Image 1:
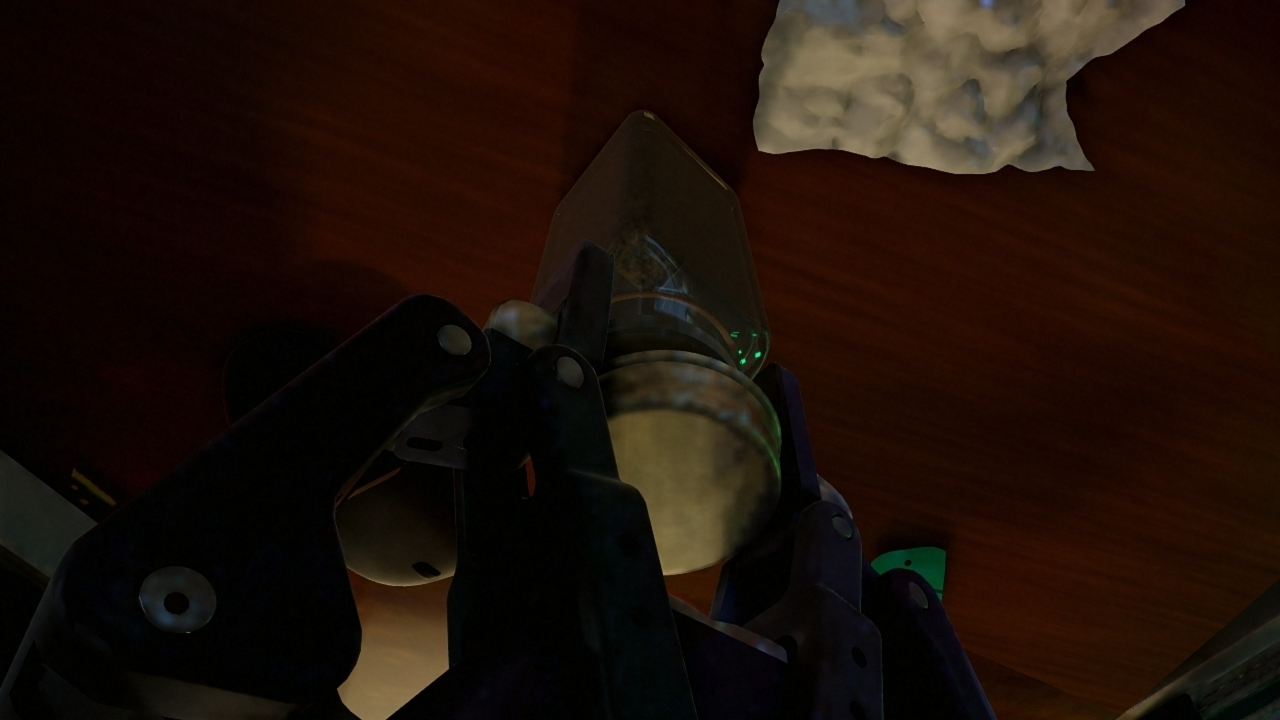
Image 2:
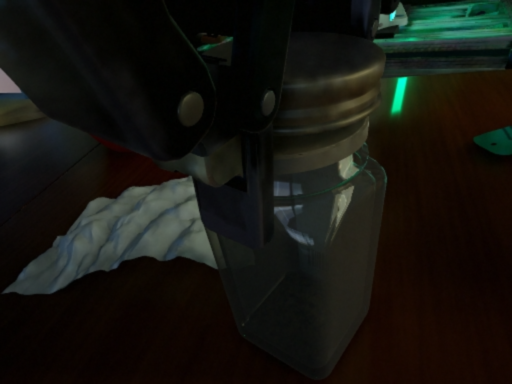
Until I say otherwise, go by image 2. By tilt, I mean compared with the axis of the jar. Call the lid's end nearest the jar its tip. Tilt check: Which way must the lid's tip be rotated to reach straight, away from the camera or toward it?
The tip must be rotated 2° toward the camera.
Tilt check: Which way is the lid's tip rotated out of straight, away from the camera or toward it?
The tip is rotated 2° away from the camera.
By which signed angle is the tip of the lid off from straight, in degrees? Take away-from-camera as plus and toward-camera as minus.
+2°
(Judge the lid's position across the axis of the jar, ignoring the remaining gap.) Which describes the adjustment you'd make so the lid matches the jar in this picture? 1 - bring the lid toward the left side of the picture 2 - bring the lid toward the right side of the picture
1
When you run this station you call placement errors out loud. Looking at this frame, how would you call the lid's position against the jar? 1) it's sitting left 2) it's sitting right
2
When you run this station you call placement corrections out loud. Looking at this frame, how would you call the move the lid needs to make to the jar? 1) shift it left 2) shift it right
1
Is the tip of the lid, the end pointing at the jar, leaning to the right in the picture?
No
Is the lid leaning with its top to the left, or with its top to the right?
Top to the right
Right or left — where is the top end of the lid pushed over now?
It is pushed over to the right.
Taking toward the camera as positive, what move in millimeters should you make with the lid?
4 mm
